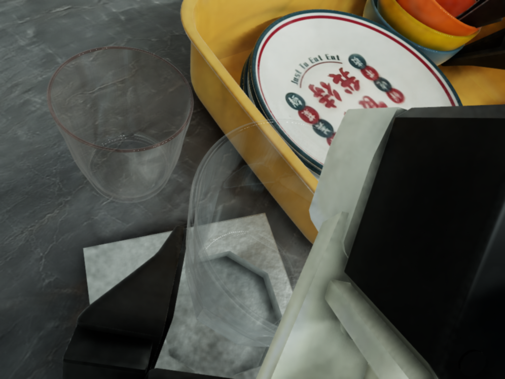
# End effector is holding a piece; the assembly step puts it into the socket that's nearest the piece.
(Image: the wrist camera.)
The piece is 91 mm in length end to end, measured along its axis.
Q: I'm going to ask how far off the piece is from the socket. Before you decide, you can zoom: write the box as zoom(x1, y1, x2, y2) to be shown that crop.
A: zoom(100, 139, 340, 379)
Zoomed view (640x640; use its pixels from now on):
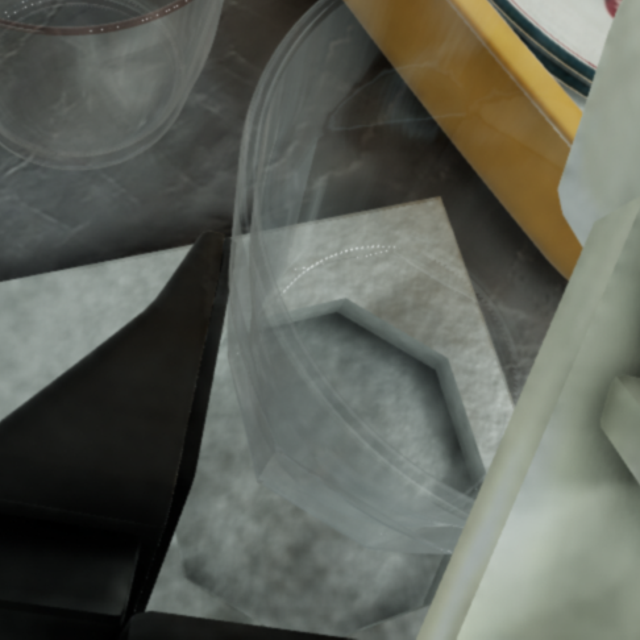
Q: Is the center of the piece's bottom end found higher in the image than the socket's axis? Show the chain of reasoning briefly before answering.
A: Leading end at (377, 385), socket at (327, 458)
Gap along the axis ≈ 10.4 mm
Pushed straight in, it lands at (366, 397)
Its miss has a component of 63.0 px toward the top of the picture
Scale that way ≈ 4.81 px/mm
Offset = 63.0 / 4.81 = 13.1 mm
Answer: Yes
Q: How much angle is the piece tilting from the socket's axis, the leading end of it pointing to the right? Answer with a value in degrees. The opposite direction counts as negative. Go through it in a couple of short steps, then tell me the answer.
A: Leading end at (377, 385)
50 mm back along its center line: (458, 304)
If it were straight, that would be at (449, 309)
The difference has a component of 10.1 px to the right
At about 5.86 px/mm, that's 10.1 / 5.86 = 1.7 mm
Its rear end leans asin(1.7 / 50) = 2° that way, so its leading end points to the left
Answer: -2
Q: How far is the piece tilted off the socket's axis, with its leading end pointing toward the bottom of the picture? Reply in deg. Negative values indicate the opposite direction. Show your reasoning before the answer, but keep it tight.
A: Leading end at (377, 385)
50 mm back along its center line: (458, 304)
If it were straight, that would be at (449, 309)
The difference has a component of 5.1 px toward the top of the picture
At about 5.88 px/mm, that's 5.1 / 5.88 = 0.9 mm
Its rear end leans asin(0.9 / 50) = 1° that way, so its leading end points toward the bottom of the picture
Answer: 1
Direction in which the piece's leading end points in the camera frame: [-0.29, 0.49, 0.82]
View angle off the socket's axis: 15°
